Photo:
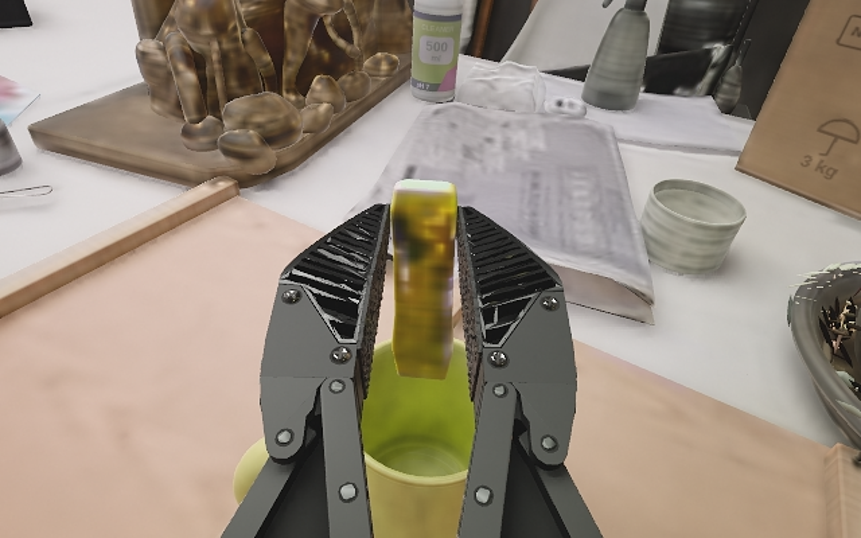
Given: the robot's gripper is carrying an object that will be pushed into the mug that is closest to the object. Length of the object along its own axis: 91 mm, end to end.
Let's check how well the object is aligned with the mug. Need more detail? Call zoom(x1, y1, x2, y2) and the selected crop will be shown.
zoom(220, 148, 610, 538)
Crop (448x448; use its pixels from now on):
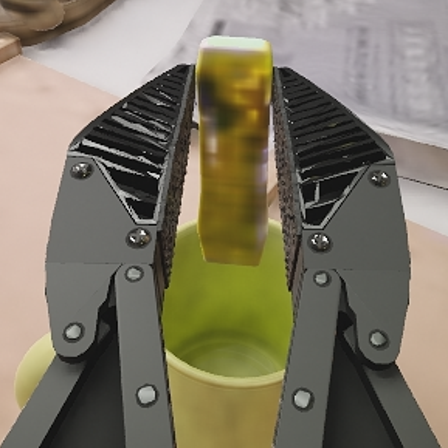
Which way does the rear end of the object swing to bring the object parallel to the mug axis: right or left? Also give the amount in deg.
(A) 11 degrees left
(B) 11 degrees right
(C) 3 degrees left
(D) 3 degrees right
D
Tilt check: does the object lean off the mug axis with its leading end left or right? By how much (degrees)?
Right, 3 degrees
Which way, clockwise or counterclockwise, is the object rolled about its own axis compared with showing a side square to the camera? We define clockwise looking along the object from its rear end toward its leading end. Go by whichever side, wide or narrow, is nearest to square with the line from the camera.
Clockwise
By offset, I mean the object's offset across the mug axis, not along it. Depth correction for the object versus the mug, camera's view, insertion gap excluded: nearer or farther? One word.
nearer
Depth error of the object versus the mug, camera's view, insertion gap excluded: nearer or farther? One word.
farther
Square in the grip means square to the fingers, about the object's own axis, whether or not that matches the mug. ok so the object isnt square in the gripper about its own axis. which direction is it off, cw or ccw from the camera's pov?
cw
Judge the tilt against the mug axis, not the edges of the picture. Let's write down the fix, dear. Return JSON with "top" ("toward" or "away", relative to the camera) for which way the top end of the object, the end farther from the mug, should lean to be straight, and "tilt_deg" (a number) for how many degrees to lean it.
{"top": "toward", "tilt_deg": 4}
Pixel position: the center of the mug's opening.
(238, 286)
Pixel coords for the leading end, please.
(232, 258)
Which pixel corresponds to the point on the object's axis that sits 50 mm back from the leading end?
(233, 156)
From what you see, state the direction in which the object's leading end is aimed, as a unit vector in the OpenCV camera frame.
[-0.01, 0.82, 0.57]
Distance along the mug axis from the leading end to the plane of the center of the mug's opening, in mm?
2.4 mm
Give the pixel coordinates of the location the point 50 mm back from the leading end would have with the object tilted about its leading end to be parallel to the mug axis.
(240, 162)
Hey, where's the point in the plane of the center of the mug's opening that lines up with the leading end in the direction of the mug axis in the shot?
(232, 262)
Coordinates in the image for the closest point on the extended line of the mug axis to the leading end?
(239, 282)
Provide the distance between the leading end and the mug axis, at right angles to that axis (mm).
11.8 mm
